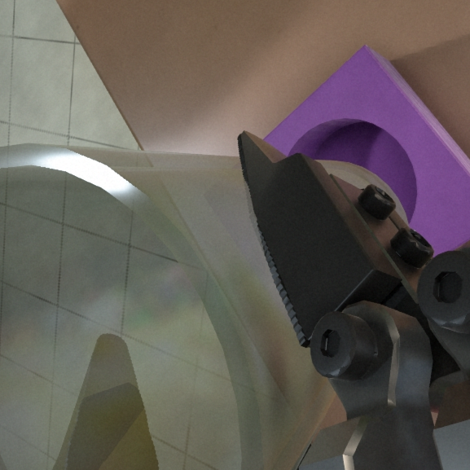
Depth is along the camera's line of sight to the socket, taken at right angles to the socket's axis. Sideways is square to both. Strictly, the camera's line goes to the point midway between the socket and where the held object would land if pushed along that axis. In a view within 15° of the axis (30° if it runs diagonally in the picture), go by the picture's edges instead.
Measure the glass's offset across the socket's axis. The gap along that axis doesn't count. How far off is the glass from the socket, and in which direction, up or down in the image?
17.0 mm down
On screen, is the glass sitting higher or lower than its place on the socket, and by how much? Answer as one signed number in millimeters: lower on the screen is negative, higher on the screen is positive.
-17.0 mm
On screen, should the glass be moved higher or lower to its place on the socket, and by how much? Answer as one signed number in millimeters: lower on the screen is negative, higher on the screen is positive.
+17.0 mm
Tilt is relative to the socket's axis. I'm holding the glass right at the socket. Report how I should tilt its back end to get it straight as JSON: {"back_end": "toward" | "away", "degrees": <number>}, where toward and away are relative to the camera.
{"back_end": "away", "degrees": 1.6}
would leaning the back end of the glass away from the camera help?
yes
